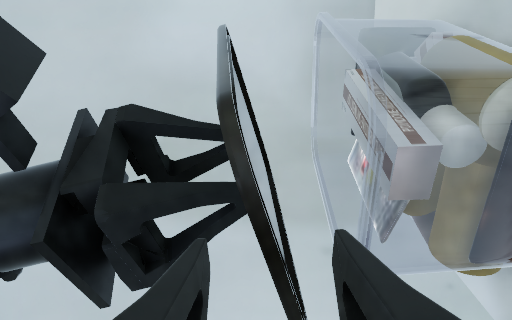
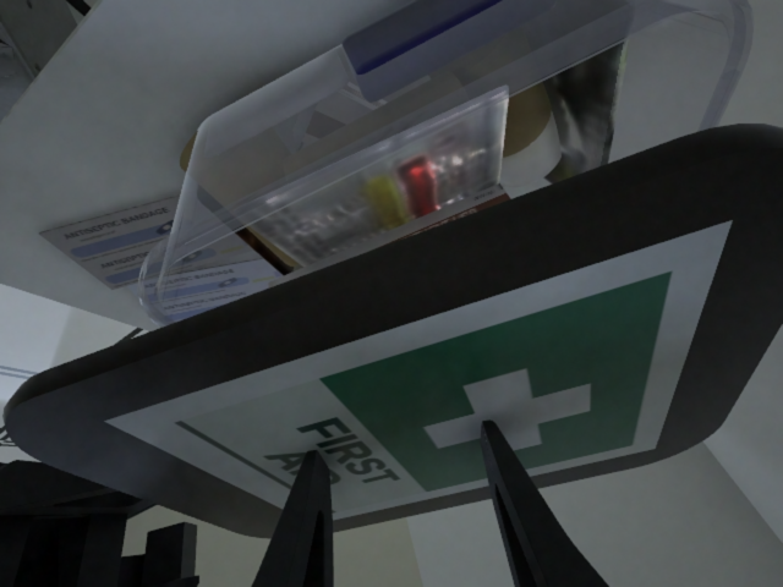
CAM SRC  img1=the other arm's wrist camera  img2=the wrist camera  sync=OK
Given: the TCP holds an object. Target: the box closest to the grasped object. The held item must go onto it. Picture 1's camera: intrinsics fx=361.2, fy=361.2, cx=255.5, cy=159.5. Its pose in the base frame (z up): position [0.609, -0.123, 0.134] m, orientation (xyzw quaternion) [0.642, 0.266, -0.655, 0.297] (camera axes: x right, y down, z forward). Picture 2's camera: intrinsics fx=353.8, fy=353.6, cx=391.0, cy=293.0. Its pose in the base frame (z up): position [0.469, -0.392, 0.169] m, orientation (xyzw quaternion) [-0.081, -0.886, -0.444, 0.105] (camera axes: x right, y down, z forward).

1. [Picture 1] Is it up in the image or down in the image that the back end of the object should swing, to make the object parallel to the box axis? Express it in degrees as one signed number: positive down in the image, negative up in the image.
-14.4
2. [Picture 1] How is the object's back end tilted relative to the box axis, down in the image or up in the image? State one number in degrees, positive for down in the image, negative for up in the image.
14.4
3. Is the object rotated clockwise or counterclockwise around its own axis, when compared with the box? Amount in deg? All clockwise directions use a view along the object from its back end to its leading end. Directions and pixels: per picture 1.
Clockwise, 0.8°
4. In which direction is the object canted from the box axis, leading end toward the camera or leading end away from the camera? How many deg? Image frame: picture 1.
Toward, 1.0°
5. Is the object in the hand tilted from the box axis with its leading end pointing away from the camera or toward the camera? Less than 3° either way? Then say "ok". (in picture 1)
ok
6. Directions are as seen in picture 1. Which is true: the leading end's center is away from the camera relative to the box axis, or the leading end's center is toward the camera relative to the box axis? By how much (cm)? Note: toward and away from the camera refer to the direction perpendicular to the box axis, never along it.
Toward, 2.53 cm
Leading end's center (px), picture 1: [261, 154]
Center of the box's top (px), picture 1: [328, 129]
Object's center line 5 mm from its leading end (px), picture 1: [253, 156]
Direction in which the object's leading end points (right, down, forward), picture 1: [0.96, -0.28, -0.06]
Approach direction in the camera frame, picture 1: [1.00, -0.03, -0.03]
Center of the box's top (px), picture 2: [450, 281]
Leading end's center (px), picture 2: [414, 424]
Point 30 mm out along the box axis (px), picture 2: [483, 350]
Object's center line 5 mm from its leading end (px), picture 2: [416, 440]
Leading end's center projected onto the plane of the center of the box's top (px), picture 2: [380, 310]
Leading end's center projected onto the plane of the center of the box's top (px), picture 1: [335, 152]
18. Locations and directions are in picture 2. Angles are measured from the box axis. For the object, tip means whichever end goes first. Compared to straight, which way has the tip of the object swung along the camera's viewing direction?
Away from the camera
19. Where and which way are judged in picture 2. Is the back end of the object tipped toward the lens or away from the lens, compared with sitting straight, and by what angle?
Toward the lens, 12.8°
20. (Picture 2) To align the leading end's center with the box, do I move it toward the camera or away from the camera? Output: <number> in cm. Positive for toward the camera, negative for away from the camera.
0.13
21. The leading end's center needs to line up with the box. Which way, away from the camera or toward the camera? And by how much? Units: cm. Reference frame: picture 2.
Toward, 0.13 cm
